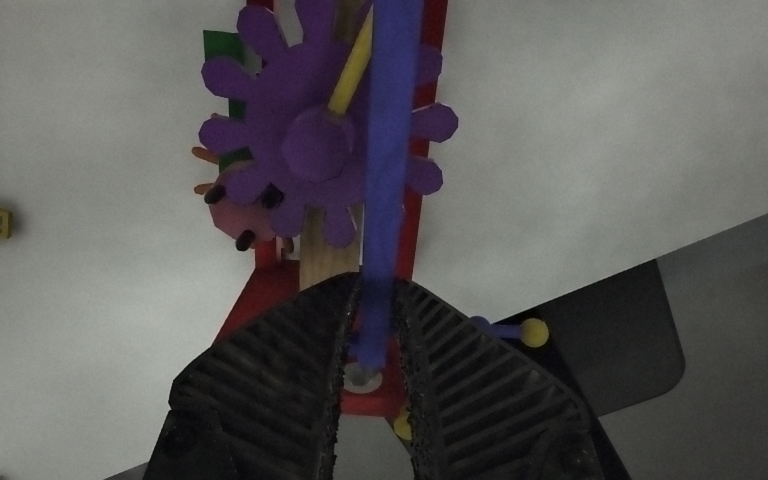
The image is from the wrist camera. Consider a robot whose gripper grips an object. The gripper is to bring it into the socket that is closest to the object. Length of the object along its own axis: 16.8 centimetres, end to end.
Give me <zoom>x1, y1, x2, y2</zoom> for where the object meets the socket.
<zoom>300, 280, 460, 440</zoom>
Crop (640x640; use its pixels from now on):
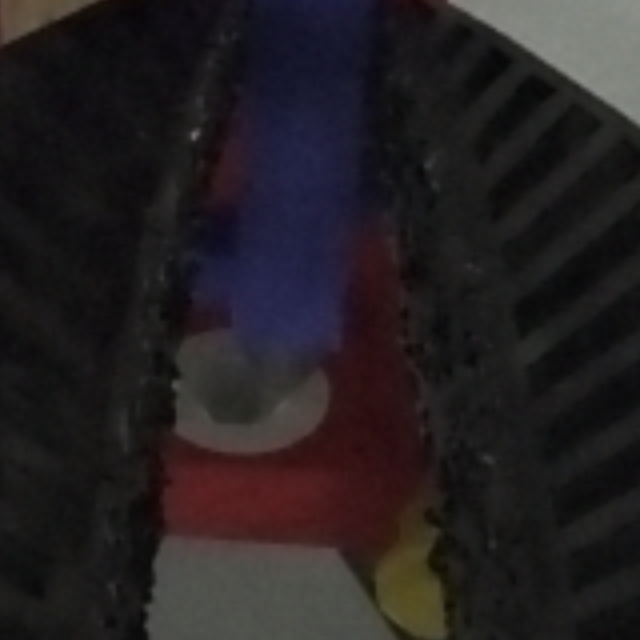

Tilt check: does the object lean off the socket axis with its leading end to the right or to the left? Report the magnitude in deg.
right, 1°

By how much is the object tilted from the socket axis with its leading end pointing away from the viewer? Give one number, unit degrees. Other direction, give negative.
14

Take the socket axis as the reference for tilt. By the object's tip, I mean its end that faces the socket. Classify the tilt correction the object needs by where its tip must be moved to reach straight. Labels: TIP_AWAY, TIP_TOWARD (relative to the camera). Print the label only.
TIP_TOWARD

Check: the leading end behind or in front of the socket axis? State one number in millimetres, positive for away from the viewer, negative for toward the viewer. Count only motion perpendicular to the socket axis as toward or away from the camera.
-8

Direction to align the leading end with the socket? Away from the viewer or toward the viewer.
away
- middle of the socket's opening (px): (239, 391)
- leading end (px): (282, 369)
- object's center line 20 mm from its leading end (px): (295, 200)
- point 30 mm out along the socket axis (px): (265, 85)
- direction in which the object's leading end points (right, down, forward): [-0.06, 0.78, 0.62]
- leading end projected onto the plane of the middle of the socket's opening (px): (273, 462)
